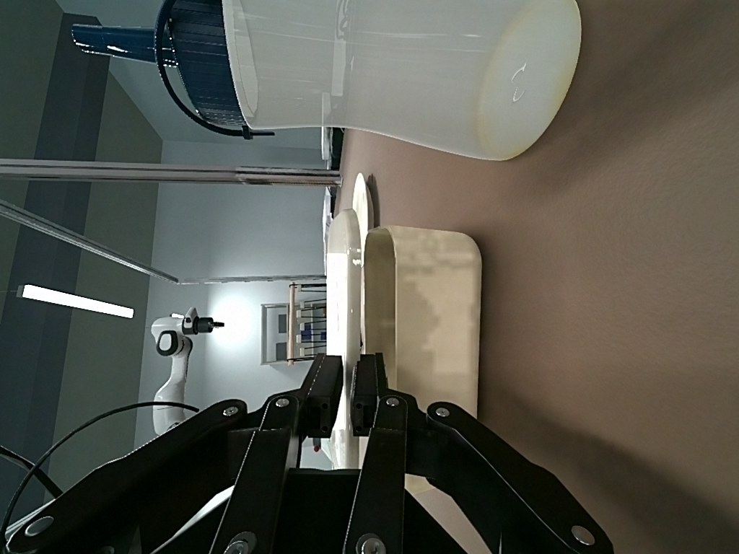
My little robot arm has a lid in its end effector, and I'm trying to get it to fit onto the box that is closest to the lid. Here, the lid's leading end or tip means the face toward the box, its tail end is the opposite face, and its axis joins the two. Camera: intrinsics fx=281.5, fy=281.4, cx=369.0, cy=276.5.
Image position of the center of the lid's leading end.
x=343, y=345
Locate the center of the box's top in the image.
x=376, y=349
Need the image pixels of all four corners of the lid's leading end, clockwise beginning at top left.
x=334, y=223, x=362, y=199, x=358, y=543, x=333, y=423
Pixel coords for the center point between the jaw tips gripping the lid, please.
x=349, y=370
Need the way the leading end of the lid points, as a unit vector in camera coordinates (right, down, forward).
[0.97, 0.00, 0.24]
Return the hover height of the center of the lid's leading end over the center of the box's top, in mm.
26.8
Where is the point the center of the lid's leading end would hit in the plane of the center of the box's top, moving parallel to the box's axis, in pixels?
x=377, y=343
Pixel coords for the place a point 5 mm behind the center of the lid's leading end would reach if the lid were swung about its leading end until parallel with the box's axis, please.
x=337, y=346
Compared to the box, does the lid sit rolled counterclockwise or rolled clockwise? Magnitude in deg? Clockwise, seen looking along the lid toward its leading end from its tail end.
2° counterclockwise
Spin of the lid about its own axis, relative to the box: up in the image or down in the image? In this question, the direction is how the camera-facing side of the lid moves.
up
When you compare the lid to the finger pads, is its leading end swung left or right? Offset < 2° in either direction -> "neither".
right
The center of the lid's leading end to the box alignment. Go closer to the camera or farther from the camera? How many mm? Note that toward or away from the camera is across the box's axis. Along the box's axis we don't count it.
Hard to tell from this view: probably between 3.0 mm farther and 20.0 mm farther. A closer look or another angle would help.
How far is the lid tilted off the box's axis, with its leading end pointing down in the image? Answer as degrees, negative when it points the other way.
+1
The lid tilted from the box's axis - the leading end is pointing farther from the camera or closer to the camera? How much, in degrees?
3° farther
